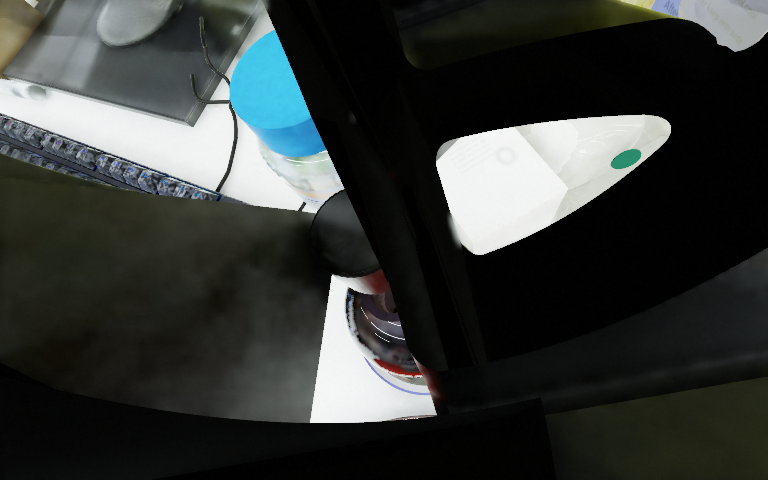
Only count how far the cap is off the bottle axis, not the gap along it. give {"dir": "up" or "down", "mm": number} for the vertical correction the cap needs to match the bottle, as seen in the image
{"dir": "down", "mm": 9.1}
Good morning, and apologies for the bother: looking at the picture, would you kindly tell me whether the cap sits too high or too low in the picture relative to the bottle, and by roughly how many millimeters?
Too high, by 9.1 mm
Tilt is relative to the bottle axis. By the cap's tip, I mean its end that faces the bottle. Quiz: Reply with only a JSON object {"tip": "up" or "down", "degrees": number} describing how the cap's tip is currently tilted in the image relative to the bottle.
{"tip": "down", "degrees": 2}
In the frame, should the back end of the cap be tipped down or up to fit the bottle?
down
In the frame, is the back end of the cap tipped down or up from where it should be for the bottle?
up
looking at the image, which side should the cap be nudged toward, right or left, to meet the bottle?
right
